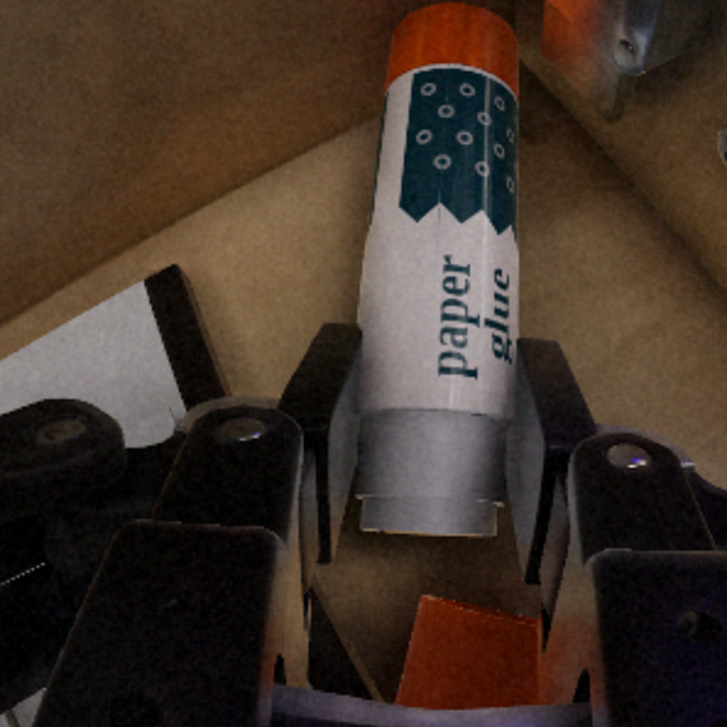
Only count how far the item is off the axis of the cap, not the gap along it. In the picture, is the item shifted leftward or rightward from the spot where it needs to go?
It's shifted leftward.

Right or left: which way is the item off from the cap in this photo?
It's off to the left.

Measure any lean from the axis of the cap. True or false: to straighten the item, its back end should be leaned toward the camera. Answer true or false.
false

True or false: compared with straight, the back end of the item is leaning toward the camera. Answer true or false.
true

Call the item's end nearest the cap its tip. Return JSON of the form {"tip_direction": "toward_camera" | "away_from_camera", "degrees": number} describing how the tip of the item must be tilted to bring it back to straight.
{"tip_direction": "toward_camera", "degrees": 3}

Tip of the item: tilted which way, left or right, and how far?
13° to the right

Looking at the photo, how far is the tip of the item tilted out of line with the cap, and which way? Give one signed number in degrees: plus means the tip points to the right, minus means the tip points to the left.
13°

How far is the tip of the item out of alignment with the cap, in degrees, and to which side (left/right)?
13 degrees, right
